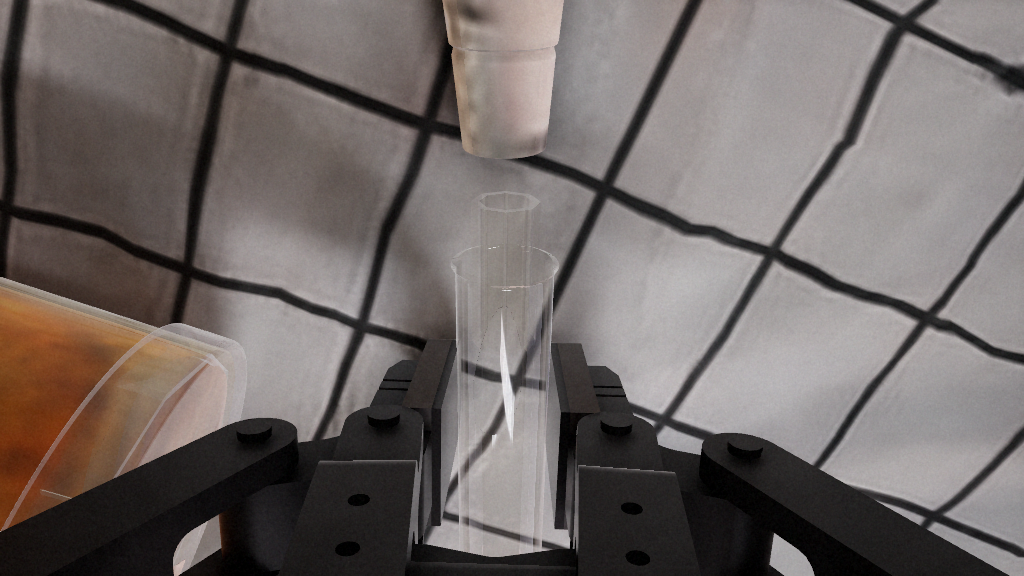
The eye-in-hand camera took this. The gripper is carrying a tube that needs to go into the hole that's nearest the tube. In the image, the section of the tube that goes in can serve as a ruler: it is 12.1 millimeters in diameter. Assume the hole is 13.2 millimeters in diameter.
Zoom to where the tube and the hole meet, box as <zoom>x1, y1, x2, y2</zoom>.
<zoom>330, 60, 720, 450</zoom>
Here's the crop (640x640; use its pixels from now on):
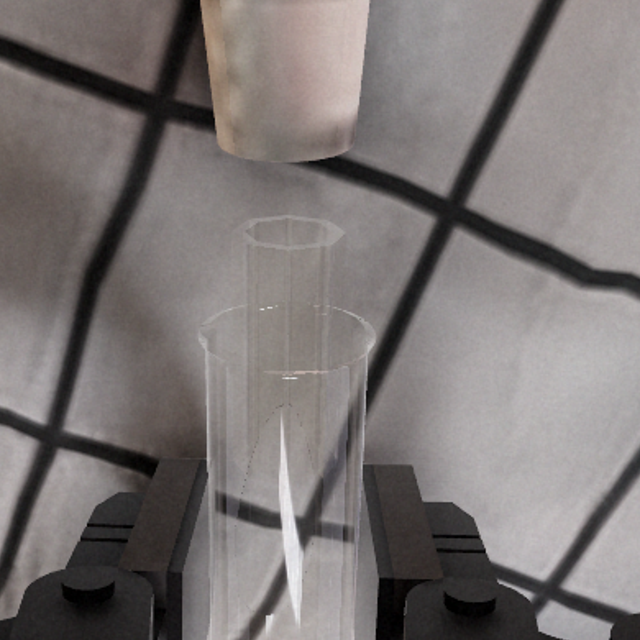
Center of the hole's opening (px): (286,144)
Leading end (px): (288,231)
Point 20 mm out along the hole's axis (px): (287,314)
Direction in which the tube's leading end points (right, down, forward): [0.02, -0.91, -0.42]
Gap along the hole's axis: 1.05 cm
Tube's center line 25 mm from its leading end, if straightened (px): (290,426)
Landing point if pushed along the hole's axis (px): (288,140)

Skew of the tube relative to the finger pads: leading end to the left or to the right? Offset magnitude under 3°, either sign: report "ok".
ok

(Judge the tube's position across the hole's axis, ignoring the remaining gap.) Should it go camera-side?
Yes.

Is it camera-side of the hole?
No.
